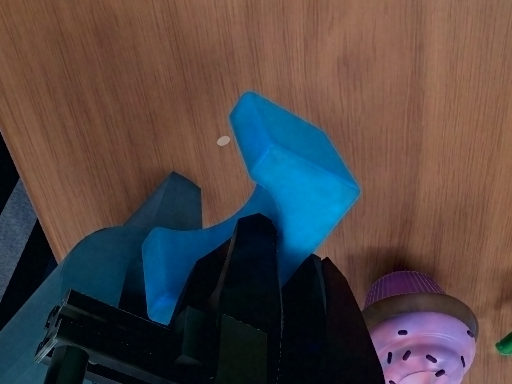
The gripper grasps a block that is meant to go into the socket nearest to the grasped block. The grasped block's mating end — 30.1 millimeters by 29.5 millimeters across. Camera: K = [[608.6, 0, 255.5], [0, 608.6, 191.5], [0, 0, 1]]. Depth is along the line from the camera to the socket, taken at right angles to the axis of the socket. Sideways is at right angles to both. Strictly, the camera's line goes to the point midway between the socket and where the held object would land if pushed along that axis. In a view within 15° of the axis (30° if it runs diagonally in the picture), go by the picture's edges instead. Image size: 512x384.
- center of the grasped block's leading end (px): (186, 297)
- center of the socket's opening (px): (166, 319)
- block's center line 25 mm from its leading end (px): (234, 235)
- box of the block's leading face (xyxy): [138, 247, 236, 350]
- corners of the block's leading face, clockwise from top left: (138, 247), (219, 278), (236, 350), (145, 321)
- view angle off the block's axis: 57°
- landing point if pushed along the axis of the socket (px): (174, 308)
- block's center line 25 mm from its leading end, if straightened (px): (240, 248)
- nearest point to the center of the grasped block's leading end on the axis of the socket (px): (179, 308)
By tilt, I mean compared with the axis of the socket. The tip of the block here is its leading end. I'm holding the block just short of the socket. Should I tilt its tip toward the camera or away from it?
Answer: Away from the camera.
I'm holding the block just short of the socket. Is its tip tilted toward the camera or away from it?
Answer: Toward the camera.
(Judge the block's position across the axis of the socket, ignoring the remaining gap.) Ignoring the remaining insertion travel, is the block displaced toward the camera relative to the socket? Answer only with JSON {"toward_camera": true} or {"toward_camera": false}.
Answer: {"toward_camera": false}
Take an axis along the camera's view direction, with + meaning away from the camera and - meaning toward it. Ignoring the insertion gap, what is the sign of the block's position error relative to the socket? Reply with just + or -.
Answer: +
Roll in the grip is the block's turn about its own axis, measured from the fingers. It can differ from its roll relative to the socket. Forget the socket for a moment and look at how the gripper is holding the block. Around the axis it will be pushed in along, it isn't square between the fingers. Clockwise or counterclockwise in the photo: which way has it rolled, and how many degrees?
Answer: counterclockwise, 7 degrees
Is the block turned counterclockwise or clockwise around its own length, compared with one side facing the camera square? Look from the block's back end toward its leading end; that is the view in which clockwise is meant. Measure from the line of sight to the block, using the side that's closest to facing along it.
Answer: counterclockwise
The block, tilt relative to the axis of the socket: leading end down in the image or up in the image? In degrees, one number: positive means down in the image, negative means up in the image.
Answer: 9
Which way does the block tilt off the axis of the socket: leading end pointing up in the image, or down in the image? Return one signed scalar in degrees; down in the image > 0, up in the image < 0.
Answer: 9
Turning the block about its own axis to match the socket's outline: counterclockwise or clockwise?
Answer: clockwise
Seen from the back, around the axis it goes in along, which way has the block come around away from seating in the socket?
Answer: Counterclockwise
